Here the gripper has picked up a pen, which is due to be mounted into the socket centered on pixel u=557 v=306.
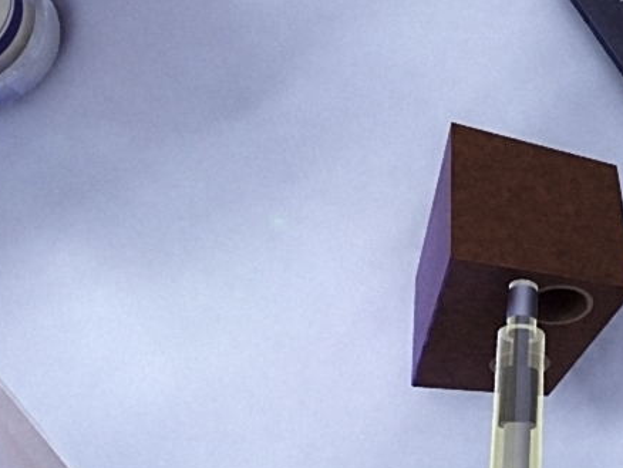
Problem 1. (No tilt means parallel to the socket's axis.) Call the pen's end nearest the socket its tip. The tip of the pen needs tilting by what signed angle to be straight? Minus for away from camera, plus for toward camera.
-5°

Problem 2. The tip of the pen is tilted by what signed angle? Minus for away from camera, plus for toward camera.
+5°

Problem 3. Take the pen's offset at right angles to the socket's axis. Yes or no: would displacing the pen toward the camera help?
No

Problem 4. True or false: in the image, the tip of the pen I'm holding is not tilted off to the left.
True

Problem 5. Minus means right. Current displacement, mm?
7.3 mm
